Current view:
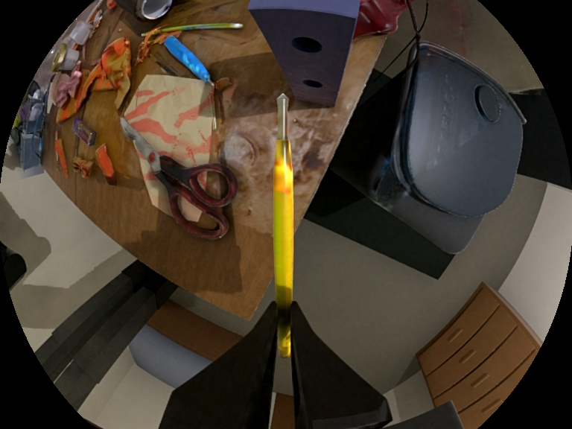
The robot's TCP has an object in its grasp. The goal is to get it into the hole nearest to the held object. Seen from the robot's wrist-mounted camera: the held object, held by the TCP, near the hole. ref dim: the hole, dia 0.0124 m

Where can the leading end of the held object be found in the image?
(282, 93)
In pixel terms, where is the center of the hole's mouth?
(306, 45)
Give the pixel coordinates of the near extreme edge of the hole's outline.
(309, 37)
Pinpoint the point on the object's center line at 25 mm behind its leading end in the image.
(283, 157)
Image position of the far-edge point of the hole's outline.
(304, 51)
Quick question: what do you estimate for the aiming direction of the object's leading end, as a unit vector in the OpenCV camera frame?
[0.00, -0.94, -0.34]
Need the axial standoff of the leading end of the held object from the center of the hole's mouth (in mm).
23
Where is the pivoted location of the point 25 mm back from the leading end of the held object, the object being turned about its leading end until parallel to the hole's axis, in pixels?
(269, 156)
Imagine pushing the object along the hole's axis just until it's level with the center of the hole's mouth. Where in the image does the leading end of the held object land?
(295, 43)
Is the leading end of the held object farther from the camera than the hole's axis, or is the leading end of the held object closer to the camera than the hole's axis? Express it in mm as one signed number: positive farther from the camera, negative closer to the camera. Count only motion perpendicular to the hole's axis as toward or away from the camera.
+1
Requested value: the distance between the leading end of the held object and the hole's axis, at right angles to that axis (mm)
4
